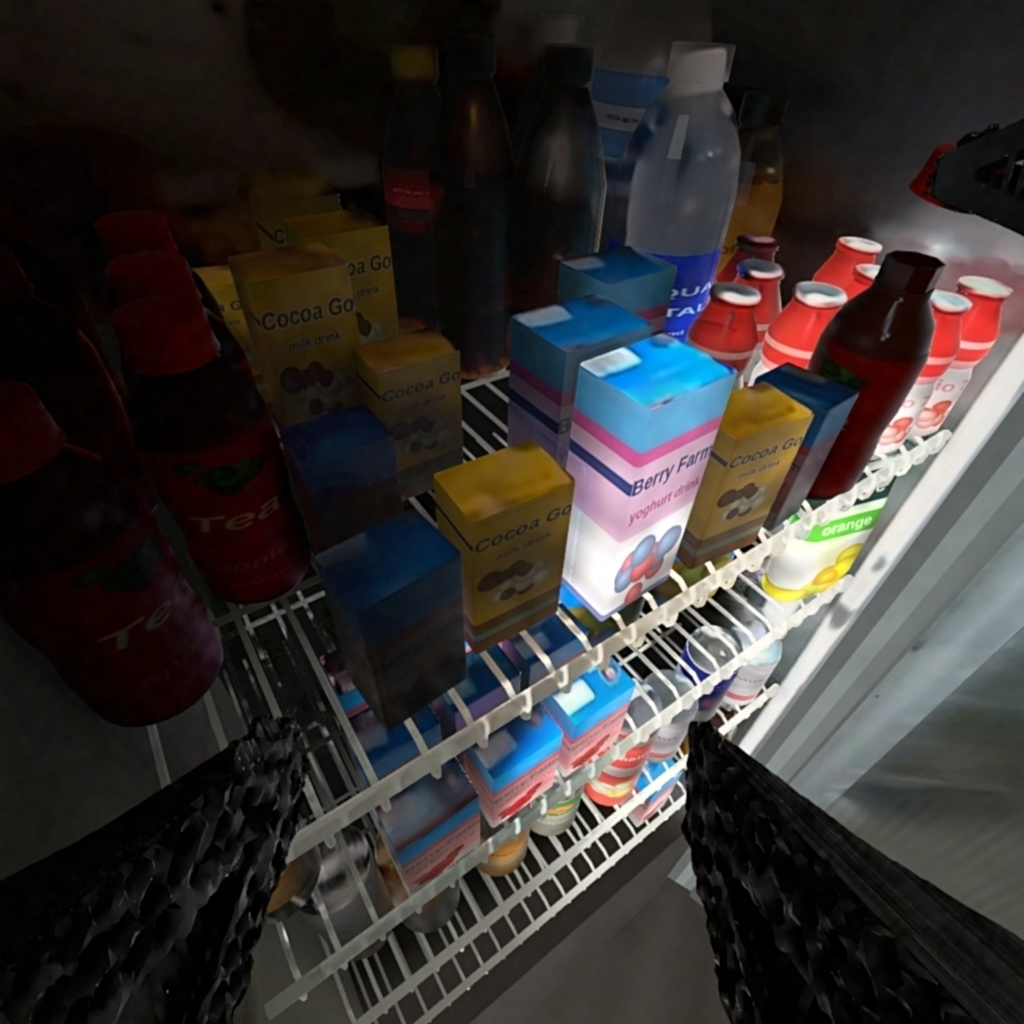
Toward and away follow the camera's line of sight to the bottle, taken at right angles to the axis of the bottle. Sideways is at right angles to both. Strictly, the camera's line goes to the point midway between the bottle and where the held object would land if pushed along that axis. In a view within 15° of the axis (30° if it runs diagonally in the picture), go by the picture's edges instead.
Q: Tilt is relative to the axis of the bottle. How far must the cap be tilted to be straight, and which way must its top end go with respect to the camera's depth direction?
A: 2 degrees, top end away from the camera

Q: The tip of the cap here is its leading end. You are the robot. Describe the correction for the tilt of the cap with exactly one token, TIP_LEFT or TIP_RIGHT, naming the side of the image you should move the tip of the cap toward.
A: TIP_RIGHT

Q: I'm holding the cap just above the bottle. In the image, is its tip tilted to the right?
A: No

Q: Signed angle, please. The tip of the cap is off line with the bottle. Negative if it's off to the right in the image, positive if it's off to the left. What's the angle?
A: 10°
